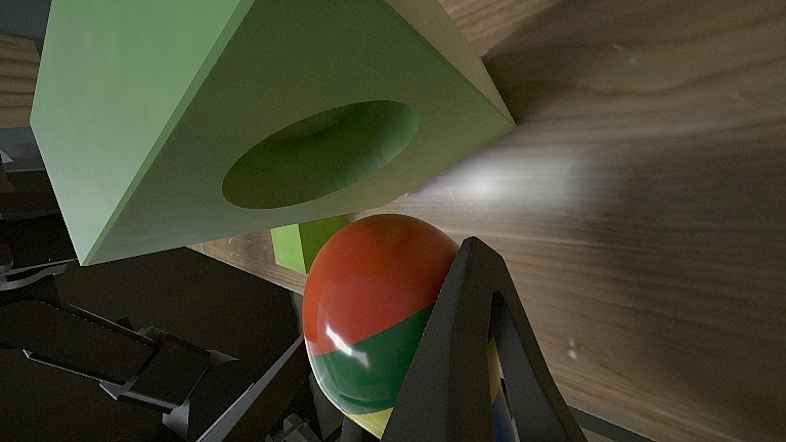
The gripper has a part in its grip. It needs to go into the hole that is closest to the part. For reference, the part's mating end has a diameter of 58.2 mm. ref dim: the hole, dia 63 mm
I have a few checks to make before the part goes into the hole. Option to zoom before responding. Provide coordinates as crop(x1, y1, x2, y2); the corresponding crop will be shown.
crop(100, 20, 460, 380)
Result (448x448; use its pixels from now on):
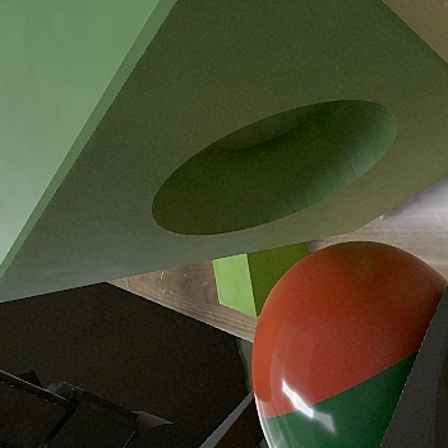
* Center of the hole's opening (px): (286, 180)
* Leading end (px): (317, 252)
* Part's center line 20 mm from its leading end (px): (349, 319)
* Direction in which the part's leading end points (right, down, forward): [-0.44, -0.89, 0.09]
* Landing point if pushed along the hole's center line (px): (288, 189)
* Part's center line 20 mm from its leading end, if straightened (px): (348, 320)
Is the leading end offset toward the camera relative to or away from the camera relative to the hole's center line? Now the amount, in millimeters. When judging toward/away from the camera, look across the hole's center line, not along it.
Away, 7 mm
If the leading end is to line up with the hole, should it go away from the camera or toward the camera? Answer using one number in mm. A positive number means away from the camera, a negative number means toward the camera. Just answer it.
-7
